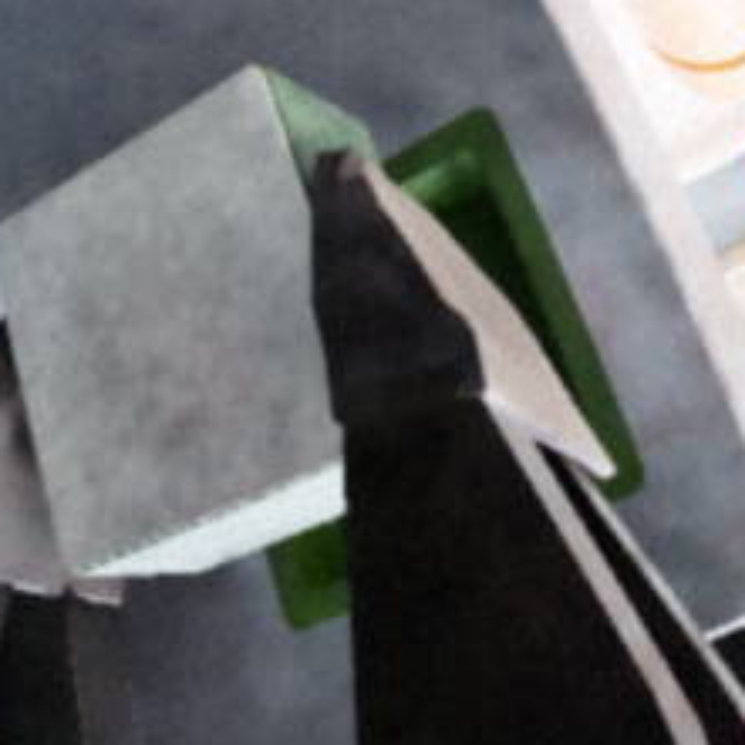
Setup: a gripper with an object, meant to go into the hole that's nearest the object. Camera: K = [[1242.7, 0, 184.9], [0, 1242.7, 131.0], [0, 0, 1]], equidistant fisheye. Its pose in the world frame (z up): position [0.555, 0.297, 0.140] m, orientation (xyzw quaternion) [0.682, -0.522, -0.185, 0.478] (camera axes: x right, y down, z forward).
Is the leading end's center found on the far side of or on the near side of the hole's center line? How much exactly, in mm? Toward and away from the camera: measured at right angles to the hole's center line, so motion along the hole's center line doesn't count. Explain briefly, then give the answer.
Leading end at (280, 351), hole at (391, 372)
Gap along the axis ≈ 12.5 mm
Pushed straight in, it lands at (338, 364)
Its miss has a component of 54.1 px to the far side
Scale that way ≈ 7.83 px/mm
Offset = 54.1 / 7.83 = 6.9 mm
So: Far side, 6.9 mm
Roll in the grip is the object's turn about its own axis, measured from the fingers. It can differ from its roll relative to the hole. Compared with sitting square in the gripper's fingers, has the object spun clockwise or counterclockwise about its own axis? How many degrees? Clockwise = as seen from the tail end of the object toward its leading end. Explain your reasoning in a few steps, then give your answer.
Across its leading end, its midline runs from (231, 196) to (333, 520)
Square in the fingers, that would run from (240, 191) to (322, 524)
So it's rolled about 4° counterclockwise
So: Counterclockwise, 4°
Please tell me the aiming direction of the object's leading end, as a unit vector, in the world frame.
[-0.49, -0.87, 0.00]
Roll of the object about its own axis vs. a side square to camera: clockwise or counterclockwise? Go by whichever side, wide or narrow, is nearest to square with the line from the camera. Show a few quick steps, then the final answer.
Across its leading end, its midline runs from (231, 196) to (333, 520)
Square to the camera, that would run from (318, 177) to (240, 525)
So it's rolled about 34° counterclockwise
So: Counterclockwise
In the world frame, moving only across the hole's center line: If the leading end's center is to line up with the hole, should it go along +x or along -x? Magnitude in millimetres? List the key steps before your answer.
Move toward the bottom of the picture ≈ -0.3 mm, along [-0.49, 0.27, 0.83]
Move to the far side ≈ -6.9 mm, along [-0.72, 0.41, -0.56]
x: -0.3 × -0.49 + -6.9 × -0.72 = 5.1 mm
So: +x, 5.1 mm
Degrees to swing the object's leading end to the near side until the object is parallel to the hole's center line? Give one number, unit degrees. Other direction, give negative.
0
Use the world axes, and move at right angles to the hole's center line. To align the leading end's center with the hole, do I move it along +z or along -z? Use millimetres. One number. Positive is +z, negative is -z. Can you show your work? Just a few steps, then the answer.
Move toward the bottom of the picture ≈ -0.3 mm, along [-0.49, 0.27, 0.83]
Move to the far side ≈ -6.9 mm, along [-0.72, 0.41, -0.56]
z: -0.3 × 0.83 + -6.9 × -0.56 = 3.6 mm
So: +3.6
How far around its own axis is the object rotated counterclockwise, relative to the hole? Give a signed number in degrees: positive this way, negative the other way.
-1
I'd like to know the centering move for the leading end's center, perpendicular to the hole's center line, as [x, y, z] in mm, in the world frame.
[5.1, -2.9, 3.6]
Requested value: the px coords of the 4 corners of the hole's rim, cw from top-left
(212, 291), (473, 143), (605, 467), (306, 593)
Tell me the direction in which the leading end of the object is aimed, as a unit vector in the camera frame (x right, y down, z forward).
[0.59, 0.26, 0.77]
